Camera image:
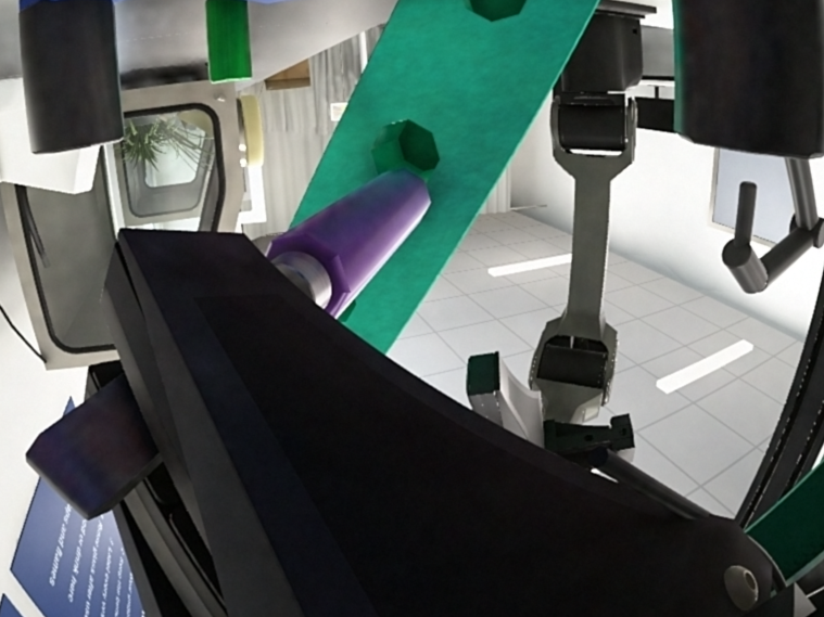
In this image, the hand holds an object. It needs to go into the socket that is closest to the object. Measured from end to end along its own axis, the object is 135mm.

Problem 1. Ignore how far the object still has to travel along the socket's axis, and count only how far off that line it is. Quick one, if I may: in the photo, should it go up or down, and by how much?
Up, 13 mm
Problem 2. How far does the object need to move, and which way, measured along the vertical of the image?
13 mm toward the top
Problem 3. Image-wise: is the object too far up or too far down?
Too far down
